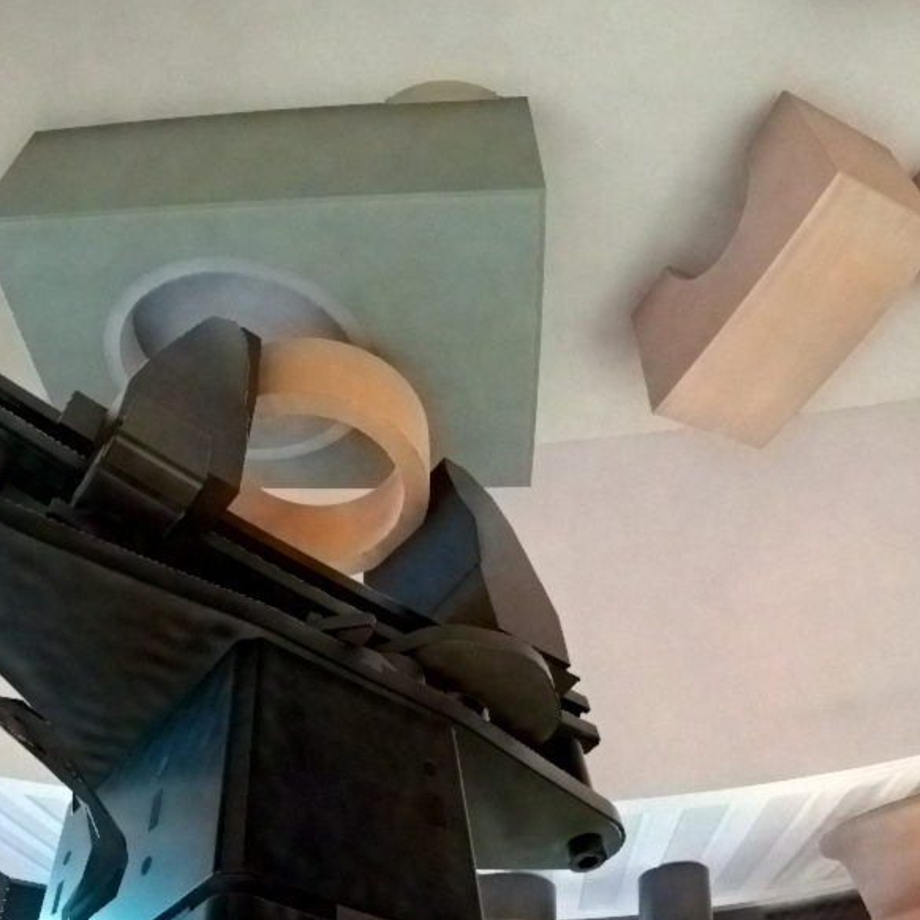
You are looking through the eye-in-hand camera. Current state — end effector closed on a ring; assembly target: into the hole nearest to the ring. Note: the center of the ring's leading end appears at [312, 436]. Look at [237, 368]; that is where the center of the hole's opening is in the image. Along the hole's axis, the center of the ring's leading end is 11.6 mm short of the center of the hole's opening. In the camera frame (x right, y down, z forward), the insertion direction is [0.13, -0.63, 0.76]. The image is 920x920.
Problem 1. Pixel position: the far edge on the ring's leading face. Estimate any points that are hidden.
[292, 518]
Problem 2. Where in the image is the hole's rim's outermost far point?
[225, 445]
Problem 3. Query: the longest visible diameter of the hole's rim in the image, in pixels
243 px
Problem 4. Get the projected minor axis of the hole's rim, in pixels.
172 px
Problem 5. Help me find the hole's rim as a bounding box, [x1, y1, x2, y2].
[119, 271, 358, 449]
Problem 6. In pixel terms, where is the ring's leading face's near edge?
[335, 340]
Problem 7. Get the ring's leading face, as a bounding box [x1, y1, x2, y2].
[198, 337, 428, 521]
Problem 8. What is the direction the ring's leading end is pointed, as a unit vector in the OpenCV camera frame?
[0.11, -0.48, 0.87]
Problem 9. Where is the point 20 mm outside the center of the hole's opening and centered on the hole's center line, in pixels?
[216, 450]
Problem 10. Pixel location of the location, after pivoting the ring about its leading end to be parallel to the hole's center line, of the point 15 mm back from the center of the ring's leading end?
[302, 503]
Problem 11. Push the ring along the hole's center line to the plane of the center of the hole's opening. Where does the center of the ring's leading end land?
[319, 390]
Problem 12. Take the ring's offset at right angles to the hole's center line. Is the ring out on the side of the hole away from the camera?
Yes
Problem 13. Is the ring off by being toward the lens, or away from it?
Away from the lens, 1 mm.
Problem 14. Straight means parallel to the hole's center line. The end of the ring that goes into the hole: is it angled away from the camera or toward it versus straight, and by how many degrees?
Away from the camera, 10.9°
